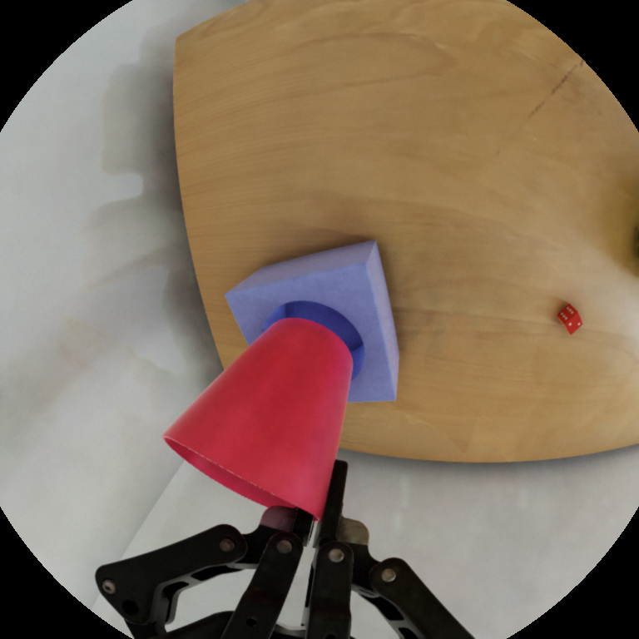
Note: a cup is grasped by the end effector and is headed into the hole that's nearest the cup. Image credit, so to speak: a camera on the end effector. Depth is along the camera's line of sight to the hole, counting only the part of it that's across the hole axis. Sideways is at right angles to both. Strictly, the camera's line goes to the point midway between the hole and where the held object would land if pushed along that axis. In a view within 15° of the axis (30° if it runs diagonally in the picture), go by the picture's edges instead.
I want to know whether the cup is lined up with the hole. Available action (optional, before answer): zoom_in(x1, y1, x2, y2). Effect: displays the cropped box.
zoom_in(120, 250, 400, 530)
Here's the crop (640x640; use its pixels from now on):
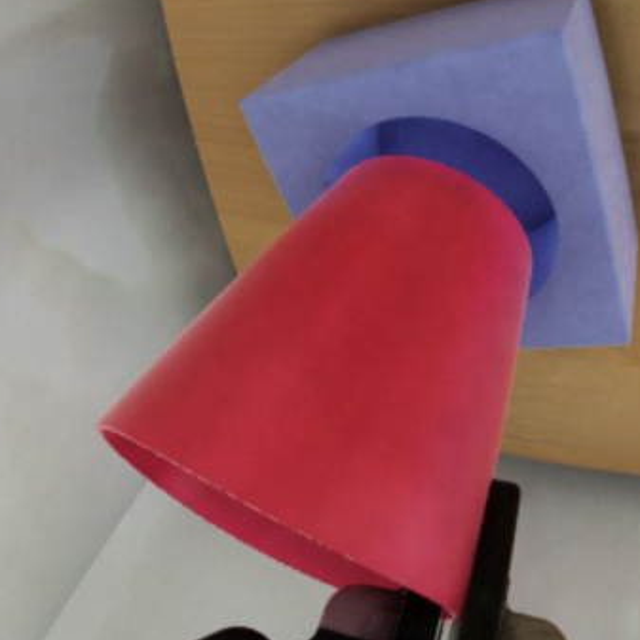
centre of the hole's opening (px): (435, 228)
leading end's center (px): (428, 241)
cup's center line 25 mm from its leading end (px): (389, 313)
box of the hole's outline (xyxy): [325, 117, 559, 317]
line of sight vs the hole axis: 42 degrees
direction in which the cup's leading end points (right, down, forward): [0.33, -0.60, 0.73]
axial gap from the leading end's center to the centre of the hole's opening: 6.3 mm
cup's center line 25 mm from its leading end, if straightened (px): (393, 305)
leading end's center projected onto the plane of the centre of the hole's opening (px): (435, 227)
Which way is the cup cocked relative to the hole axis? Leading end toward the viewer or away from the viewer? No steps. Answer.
toward
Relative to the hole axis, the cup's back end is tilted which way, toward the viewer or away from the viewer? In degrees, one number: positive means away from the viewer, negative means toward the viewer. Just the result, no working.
8
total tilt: 8 degrees
